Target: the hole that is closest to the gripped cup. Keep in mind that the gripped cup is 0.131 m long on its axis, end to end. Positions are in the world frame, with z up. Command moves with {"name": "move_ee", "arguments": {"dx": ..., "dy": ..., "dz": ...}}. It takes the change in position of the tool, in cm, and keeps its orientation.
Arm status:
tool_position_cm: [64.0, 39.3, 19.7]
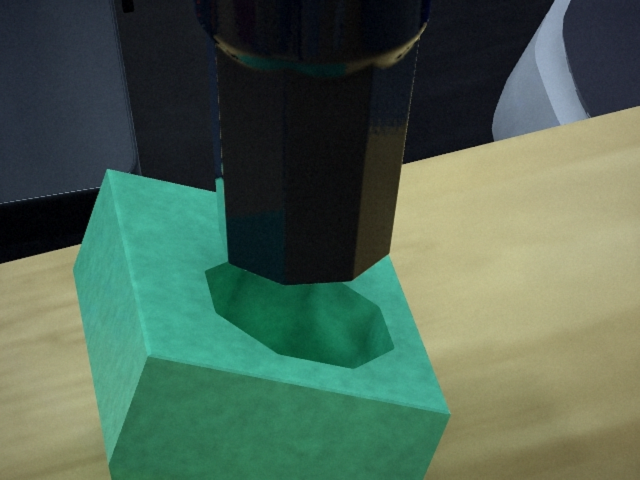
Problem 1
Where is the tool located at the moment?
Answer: [64.0, 39.3, 19.7]
